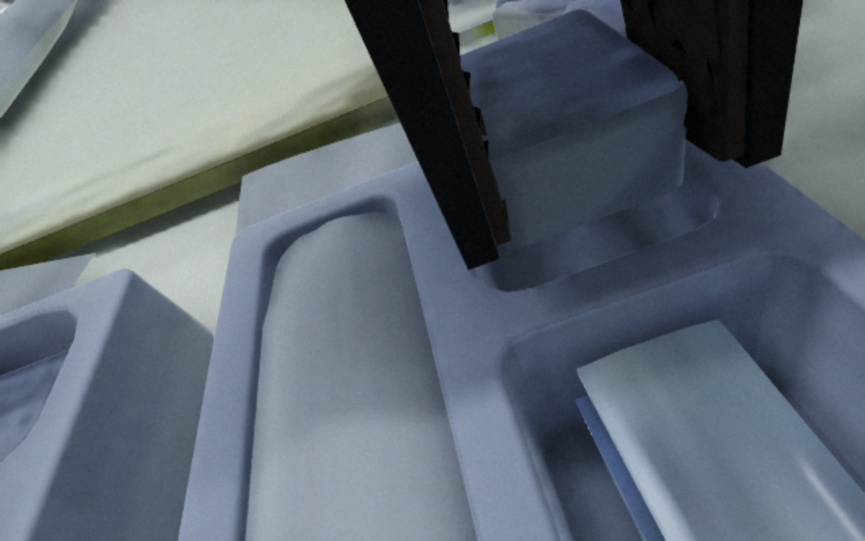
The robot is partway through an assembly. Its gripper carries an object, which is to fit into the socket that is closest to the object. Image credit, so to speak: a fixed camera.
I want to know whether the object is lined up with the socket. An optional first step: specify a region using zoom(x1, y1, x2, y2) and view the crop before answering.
zoom(355, 0, 865, 510)
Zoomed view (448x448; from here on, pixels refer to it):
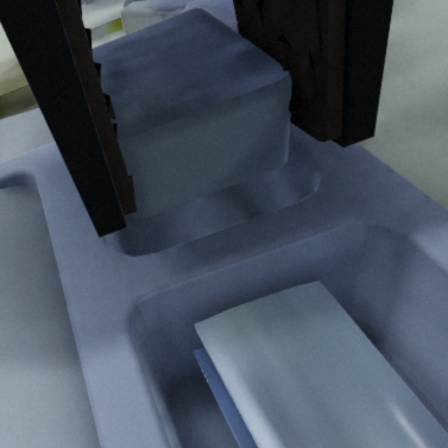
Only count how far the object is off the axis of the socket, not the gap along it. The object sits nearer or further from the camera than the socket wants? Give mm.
Further, 1 mm.
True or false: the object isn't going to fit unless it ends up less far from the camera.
True
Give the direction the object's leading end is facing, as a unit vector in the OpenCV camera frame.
[0.29, 0.66, 0.70]
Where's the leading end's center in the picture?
[175, 148]
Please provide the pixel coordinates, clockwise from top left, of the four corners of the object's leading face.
[87, 132], [208, 85], [293, 169], [133, 229]
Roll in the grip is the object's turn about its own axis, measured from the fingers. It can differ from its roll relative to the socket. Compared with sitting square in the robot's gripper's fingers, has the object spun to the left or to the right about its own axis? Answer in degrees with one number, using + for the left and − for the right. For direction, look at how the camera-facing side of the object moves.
-1
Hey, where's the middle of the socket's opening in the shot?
[184, 166]
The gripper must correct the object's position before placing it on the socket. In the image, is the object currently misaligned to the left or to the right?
To the left
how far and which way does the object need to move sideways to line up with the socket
1 mm right
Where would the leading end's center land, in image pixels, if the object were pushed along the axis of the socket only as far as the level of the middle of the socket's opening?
[178, 163]
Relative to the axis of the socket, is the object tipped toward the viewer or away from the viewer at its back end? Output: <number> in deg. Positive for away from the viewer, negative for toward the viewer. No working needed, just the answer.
-2
